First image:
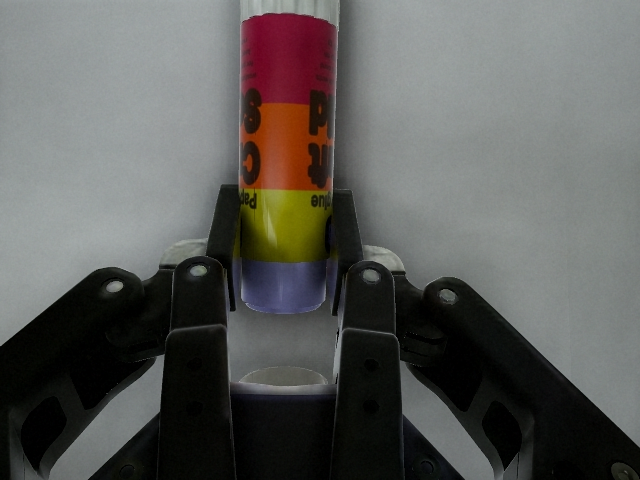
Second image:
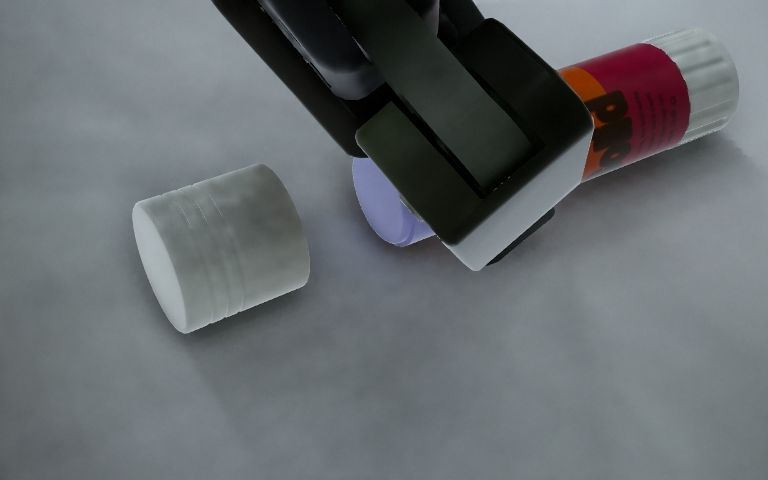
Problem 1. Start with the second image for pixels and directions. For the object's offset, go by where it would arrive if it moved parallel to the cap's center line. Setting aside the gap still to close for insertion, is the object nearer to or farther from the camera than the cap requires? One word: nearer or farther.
farther
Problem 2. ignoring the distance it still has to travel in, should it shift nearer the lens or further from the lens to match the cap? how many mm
nearer the lens, 1.5 mm
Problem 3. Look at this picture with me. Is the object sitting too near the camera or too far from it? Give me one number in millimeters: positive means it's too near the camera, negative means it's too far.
-1.5 mm
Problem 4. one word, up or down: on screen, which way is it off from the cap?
down
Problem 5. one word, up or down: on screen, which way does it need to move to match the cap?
up
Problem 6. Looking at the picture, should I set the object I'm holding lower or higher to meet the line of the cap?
higher
